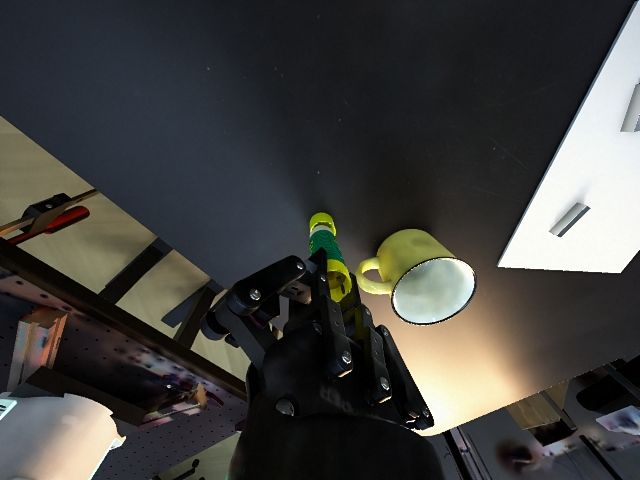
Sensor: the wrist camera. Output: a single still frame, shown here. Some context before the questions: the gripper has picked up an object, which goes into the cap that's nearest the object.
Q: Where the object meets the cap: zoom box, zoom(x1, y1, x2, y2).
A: zoom(260, 210, 360, 310)
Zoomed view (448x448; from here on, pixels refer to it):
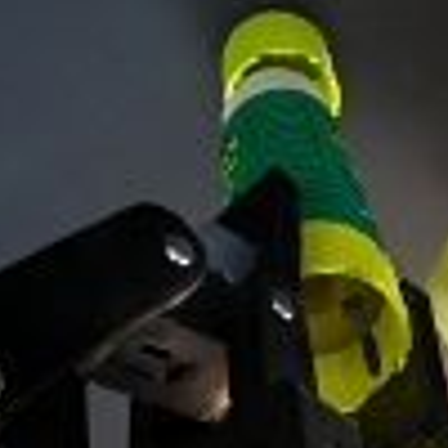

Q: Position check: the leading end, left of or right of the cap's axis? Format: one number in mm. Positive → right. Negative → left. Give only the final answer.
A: -3

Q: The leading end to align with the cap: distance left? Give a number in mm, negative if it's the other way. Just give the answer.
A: -3

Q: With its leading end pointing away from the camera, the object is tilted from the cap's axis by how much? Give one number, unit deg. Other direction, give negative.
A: 6
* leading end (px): [273, 111]
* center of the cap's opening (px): [282, 102]

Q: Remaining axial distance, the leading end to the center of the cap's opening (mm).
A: Unclear from this far: roughly 0 to 23 mm. A closer look would help.
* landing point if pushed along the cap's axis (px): [272, 104]
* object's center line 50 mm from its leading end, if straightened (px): [289, 212]
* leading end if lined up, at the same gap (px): [283, 109]
